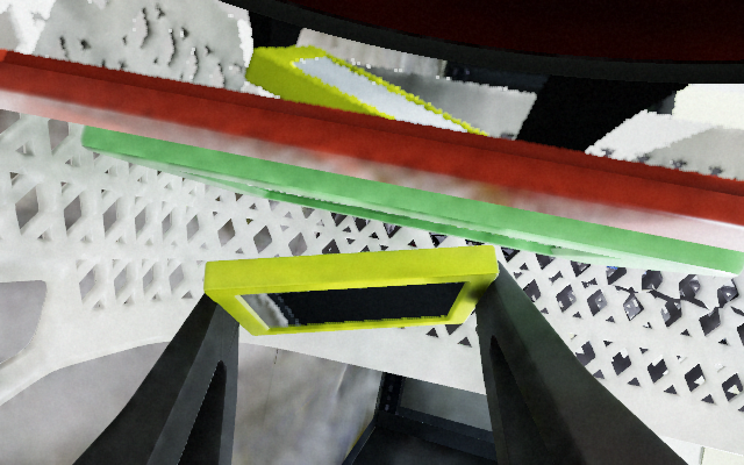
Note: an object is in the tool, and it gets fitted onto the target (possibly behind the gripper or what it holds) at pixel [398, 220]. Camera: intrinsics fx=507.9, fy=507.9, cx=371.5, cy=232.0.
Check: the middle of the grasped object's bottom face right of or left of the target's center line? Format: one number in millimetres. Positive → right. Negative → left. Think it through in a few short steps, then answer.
Leading end at (354, 284), target at (398, 220)
Gap along the axis ≈ 15.7 mm
Pushed straight on, it lands at (368, 214)
Its miss has a component of 30.0 px left
Scale that way ≈ 4.52 px/mm
Offset = 30.0 / 4.52 = 6.6 mm
So: -6.6

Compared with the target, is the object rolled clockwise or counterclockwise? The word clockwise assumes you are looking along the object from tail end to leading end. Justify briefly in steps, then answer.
Across its leading end, its midline runs from (231, 291) to (476, 276)
Matched to the target, that would run from (234, 294) to (477, 273)
So it's rolled about 5° clockwise
So: clockwise

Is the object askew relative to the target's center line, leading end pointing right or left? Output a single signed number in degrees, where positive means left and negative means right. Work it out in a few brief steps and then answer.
Leading end at (354, 284)
10 mm back along its center line: (356, 329)
If it were straight, that would be at (345, 328)
The difference has a component of 11.4 px right
At about 4.6 px/mm, that's 11.4 / 4.6 = 2.5 mm
Its tail end leans asin(2.5 / 10) = 14° that way, so its leading end points left
So: 14

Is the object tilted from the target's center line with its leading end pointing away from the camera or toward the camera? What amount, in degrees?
away, 23 degrees
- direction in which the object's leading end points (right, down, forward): [-0.06, -0.92, 0.39]
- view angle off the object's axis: 73 degrees
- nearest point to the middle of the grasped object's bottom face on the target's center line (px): (384, 290)
